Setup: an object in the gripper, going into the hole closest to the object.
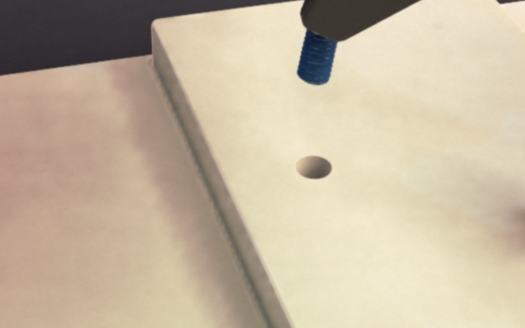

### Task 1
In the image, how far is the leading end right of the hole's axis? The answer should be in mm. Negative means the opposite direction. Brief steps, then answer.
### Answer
Leading end at (312, 76), hole at (313, 166)
Gap along the axis ≈ 27.6 mm
Pushed straight in, it lands at (306, 167)
Its miss has a component of 6.9 px left
Scale that way ≈ 3.99 px/mm
Offset = 6.9 / 3.99 = 1.7 mm
Final answer: -1.7

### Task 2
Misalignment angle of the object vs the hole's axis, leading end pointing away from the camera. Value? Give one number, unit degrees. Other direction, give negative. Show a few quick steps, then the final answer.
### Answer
Leading end at (312, 76)
10 mm back along its center line: (321, 40)
If it were straight, that would be at (315, 40)
The difference has a component of 0.3 px farther from the camera
At about 2.42 px/mm, that's 0.3 / 2.42 = 0.1 mm
Its upper end leans asin(0.1 / 10) = 1° that way, so its leading end points closer to the camera
Final answer: -1
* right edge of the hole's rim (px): (331, 168)
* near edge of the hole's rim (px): (312, 178)
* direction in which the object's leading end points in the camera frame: [-0.20, 0.74, 0.64]
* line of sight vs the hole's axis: 51°
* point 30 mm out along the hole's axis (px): (321, 67)
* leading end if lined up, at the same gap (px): (320, 76)
